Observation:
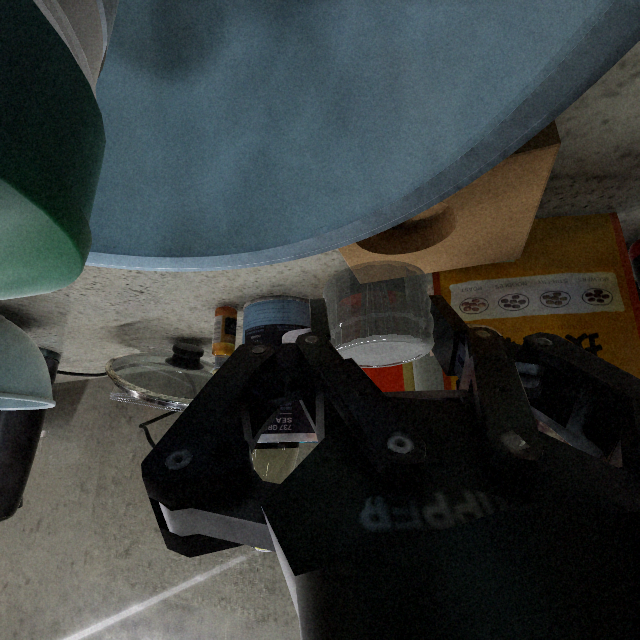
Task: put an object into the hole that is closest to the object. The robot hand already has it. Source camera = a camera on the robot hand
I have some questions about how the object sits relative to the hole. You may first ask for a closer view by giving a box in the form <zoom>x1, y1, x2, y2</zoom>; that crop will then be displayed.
<zoom>170, 160, 500, 490</zoom>
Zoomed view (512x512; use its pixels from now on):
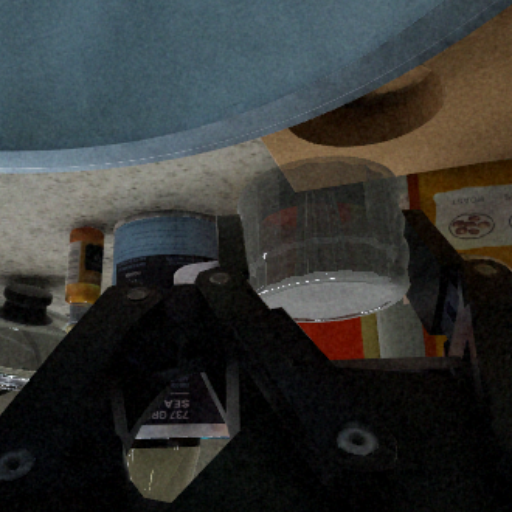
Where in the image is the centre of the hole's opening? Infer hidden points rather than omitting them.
[362, 109]
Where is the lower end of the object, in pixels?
[316, 197]
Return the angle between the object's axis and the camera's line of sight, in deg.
63°
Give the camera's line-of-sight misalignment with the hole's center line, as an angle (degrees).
59°
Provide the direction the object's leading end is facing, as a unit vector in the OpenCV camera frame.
[-0.03, -0.92, 0.39]
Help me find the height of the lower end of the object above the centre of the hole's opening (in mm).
29.4 mm
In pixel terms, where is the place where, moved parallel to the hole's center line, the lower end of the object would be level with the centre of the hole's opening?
[310, 115]
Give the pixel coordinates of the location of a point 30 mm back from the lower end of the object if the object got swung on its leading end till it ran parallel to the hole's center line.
[323, 289]
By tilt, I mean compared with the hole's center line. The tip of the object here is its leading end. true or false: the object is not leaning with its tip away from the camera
false
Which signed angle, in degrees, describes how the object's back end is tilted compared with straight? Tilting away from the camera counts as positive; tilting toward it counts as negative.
-4°
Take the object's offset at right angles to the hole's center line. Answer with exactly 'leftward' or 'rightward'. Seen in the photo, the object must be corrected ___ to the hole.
rightward
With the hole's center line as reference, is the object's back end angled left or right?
Right
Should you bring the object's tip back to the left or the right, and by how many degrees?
The right, 2°
